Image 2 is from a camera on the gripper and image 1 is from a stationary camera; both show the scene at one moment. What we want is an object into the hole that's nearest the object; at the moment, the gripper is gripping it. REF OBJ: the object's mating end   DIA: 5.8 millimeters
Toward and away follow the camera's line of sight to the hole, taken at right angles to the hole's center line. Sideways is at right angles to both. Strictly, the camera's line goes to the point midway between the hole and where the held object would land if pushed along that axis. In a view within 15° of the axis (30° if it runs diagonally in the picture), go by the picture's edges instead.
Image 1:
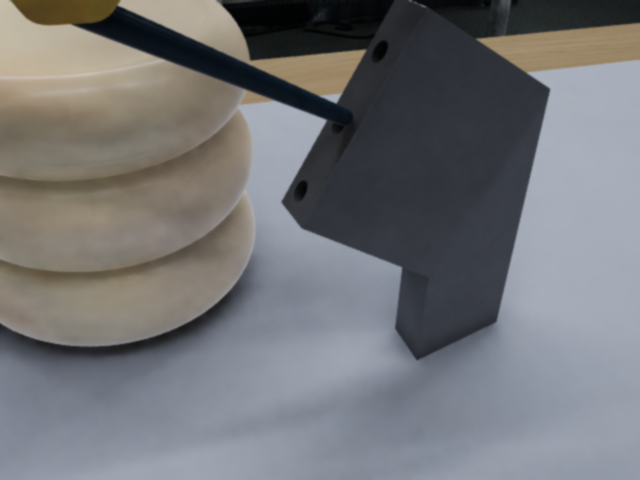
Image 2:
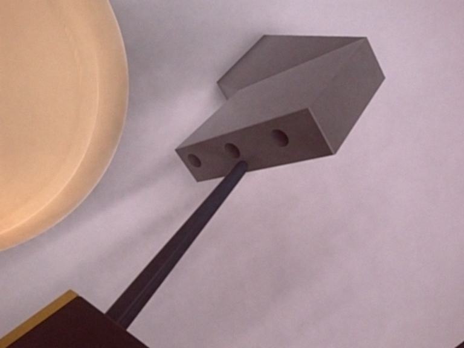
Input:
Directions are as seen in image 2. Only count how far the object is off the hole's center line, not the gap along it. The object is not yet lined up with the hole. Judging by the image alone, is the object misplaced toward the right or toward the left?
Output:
Toward the right
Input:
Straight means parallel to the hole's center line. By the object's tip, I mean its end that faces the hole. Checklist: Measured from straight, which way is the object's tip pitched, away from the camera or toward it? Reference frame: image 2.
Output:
The tip is pitched 5° toward the camera.
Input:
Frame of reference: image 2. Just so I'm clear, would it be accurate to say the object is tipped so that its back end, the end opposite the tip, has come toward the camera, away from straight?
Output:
No
